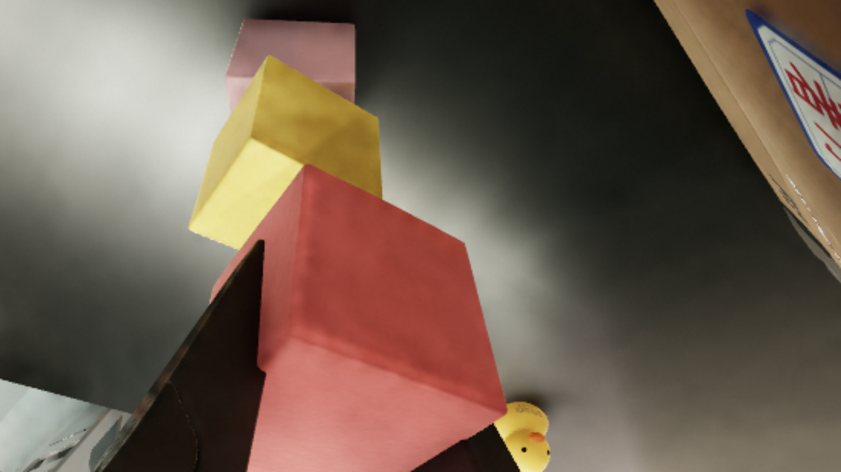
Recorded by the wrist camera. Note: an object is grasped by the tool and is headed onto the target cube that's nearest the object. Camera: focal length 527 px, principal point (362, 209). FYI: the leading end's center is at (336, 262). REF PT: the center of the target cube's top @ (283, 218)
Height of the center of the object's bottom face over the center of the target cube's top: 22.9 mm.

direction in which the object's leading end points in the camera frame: [-0.03, -0.65, 0.76]

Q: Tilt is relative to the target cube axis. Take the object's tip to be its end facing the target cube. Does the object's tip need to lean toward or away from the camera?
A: It needs to lean toward the camera.

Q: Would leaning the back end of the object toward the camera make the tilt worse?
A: Yes

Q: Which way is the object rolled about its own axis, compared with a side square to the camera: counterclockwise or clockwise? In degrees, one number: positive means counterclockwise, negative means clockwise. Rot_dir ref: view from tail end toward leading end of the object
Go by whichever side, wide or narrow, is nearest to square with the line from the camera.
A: -32.0
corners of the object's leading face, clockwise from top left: (305, 156), (467, 241), (359, 339), (212, 282)
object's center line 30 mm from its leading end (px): (334, 406)

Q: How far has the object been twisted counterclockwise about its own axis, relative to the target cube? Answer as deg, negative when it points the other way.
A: 0.8
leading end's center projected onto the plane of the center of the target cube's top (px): (338, 183)

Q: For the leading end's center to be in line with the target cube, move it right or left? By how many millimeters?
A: left, 12 mm

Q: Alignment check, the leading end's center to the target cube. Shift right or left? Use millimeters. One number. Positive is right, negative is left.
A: -12

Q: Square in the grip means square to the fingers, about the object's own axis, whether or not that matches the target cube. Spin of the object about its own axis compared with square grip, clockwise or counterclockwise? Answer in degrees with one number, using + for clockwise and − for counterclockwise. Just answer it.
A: -0.4

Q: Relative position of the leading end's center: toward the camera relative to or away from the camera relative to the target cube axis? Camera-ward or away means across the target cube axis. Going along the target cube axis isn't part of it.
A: toward

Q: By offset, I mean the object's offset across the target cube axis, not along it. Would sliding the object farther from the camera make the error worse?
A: No
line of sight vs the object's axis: 46.1 degrees

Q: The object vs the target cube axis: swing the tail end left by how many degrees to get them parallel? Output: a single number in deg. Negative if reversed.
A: 0.0
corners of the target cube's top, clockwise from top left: (250, 137), (385, 205), (308, 280), (185, 231)
